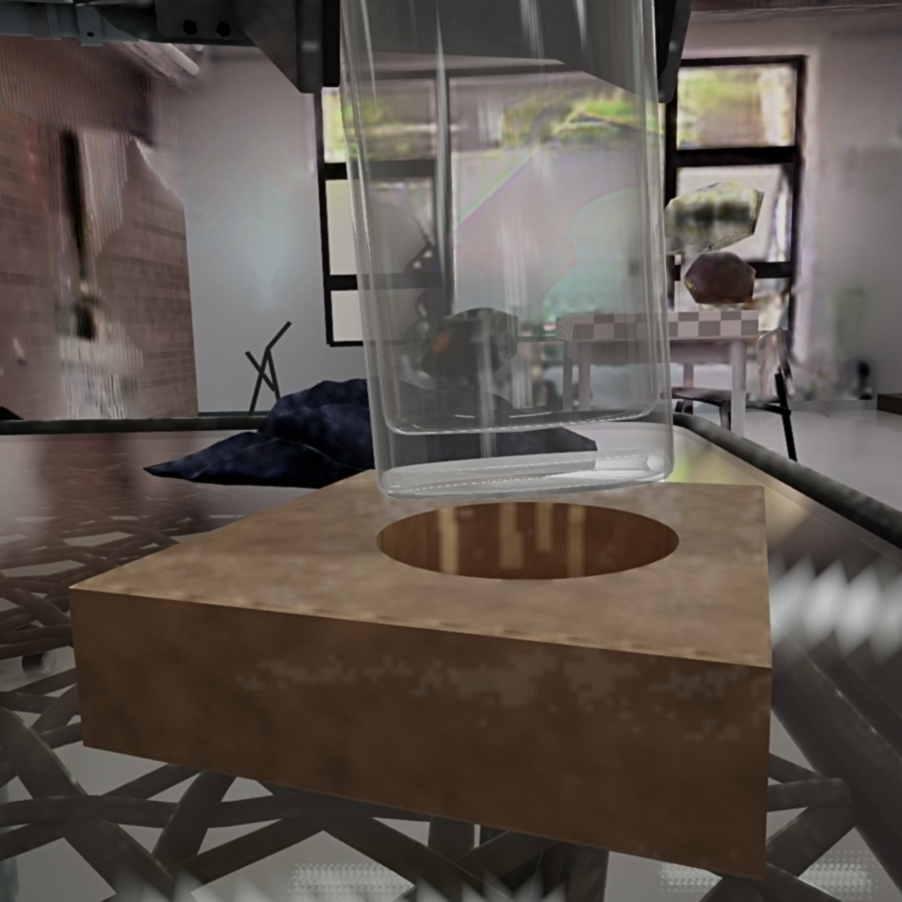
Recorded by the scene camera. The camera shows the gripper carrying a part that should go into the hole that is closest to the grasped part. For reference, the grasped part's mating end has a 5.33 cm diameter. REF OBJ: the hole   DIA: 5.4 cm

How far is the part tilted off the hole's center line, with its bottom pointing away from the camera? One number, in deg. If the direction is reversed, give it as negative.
-7
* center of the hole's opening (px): [525, 533]
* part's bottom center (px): [524, 486]
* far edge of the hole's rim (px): [524, 502]
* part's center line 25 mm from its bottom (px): [514, 348]
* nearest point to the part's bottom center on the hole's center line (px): [524, 486]
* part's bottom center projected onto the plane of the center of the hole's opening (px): [524, 534]
